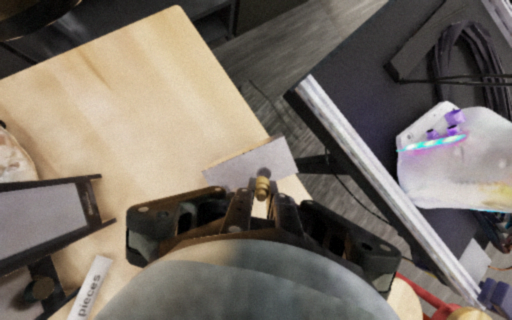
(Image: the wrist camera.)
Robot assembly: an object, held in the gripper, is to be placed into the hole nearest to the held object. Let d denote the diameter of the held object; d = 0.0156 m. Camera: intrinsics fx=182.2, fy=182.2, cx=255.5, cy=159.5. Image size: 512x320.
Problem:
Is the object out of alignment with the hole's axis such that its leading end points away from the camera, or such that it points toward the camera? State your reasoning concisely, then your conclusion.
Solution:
Leading end at [261, 183]
20 mm back along its center line: [261, 194]
If it were straight, that would be at [261, 193]
The difference has a component of 1.7 px away from the camera
At about 1.03 px/mm, that's 1.7 / 1.03 = 1.7 mm
Its rear end leans asin(1.7 / 20) = 5° that way, so its leading end points toward the camera
So: Toward

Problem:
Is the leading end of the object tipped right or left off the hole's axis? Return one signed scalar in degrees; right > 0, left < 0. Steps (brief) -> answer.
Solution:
Leading end at [261, 183]
20 mm back along its center line: [261, 194]
If it were straight, that would be at [261, 193]
The difference has a component of 0.5 px left
At about 1.16 px/mm, that's 0.5 / 1.16 = 0.4 mm
Its rear end leans asin(0.4 / 20) = 1° that way, so its leading end points right
So: 1

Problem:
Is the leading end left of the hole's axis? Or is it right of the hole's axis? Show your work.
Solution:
Leading end at [261, 183], hole at [263, 174]
Gap along the axis ≈ 20.4 mm
Pushed straight in, it lands at [261, 174]
Its miss has a component of 2.3 px left
Scale that way ≈ 0.93 px/mm
Offset = 2.3 / 0.93 = 2.5 mm
So: Left

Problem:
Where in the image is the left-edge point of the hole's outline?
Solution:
[256, 174]

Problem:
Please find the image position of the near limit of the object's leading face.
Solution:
[261, 175]

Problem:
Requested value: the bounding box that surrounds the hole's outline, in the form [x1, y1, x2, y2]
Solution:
[256, 167, 271, 181]

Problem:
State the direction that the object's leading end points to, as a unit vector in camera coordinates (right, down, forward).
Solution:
[0.04, -0.40, 0.92]
